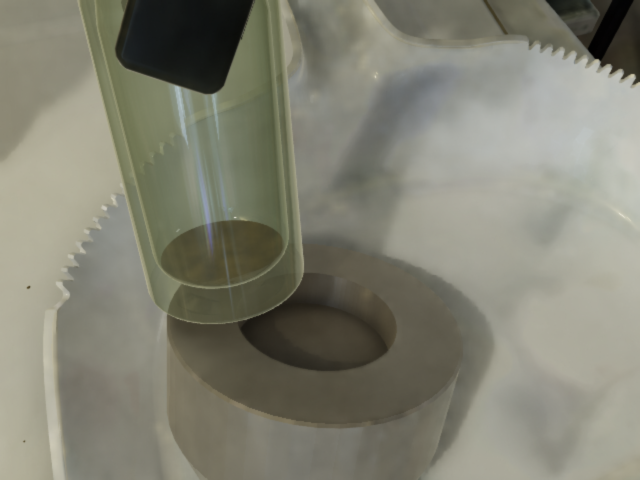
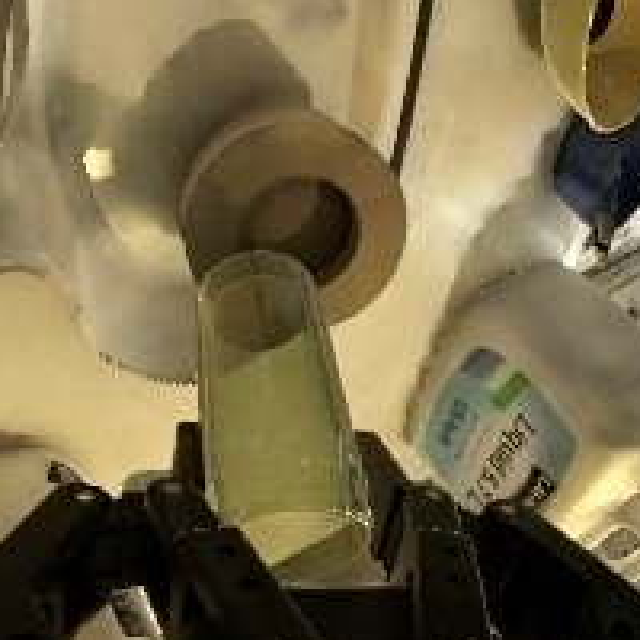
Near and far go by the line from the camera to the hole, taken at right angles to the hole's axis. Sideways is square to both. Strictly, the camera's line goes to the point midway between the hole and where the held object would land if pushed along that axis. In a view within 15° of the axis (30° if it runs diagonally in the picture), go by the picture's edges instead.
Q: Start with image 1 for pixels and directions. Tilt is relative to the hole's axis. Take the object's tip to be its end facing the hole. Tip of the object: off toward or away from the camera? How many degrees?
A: Away, 2°

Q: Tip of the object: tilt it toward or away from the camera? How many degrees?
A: Toward, 2°

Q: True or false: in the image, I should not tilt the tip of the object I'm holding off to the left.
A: False

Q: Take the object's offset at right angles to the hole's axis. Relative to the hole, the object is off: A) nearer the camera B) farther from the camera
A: B

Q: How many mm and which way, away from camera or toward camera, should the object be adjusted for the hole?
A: 8 mm toward the camera.

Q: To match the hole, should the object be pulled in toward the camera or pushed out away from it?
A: Pulled in

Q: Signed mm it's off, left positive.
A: 26 mm
